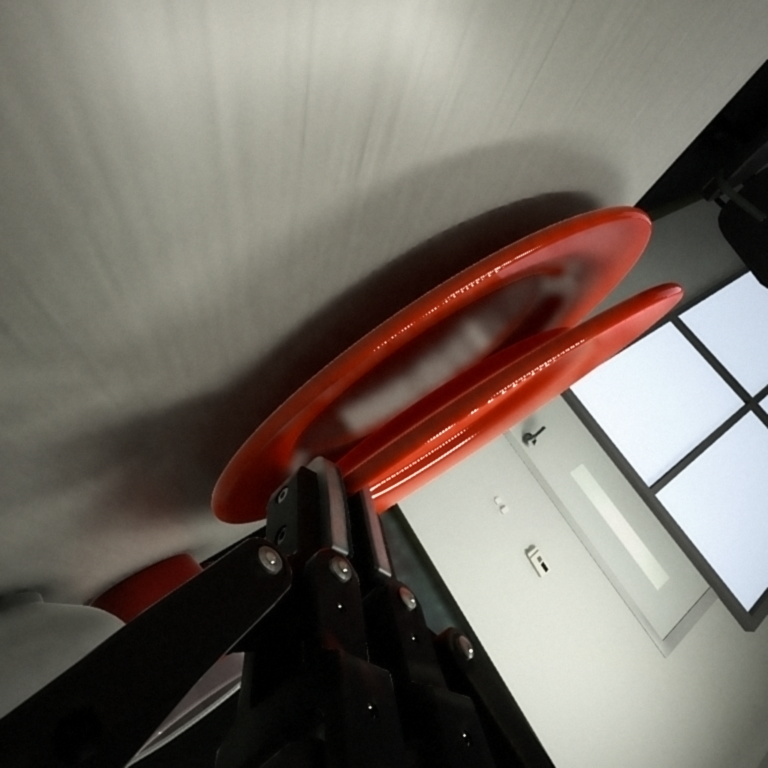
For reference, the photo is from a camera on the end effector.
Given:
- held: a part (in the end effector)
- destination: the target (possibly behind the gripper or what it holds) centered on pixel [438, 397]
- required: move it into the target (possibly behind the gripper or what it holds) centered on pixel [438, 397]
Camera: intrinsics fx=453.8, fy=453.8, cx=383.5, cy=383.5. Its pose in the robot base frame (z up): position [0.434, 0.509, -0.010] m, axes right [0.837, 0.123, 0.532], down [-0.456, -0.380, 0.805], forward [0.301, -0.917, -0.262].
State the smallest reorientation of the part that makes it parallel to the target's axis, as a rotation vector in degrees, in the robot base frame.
[0, 0, 0]
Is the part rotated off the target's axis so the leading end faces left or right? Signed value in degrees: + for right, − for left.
0.2
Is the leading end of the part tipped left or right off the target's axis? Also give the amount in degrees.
right, 0.2 deg
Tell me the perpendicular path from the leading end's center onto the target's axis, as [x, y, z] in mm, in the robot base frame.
[8.5, 4.2, 0.0]
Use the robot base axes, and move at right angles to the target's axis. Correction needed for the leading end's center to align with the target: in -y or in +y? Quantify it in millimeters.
+y, 4.2 mm
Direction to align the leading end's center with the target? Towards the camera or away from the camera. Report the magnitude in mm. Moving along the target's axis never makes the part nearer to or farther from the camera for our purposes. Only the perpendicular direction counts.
Hard to tell from this view: somewhere between 5.0 mm towards and 10.0 mm away. I'd look again from closer, or from another side.
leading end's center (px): [435, 422]
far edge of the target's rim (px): [451, 420]
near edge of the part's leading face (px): [415, 399]
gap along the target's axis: 10.5 mm
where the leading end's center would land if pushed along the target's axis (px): [424, 407]
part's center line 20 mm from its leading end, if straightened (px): [455, 452]
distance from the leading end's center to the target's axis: 9.4 mm
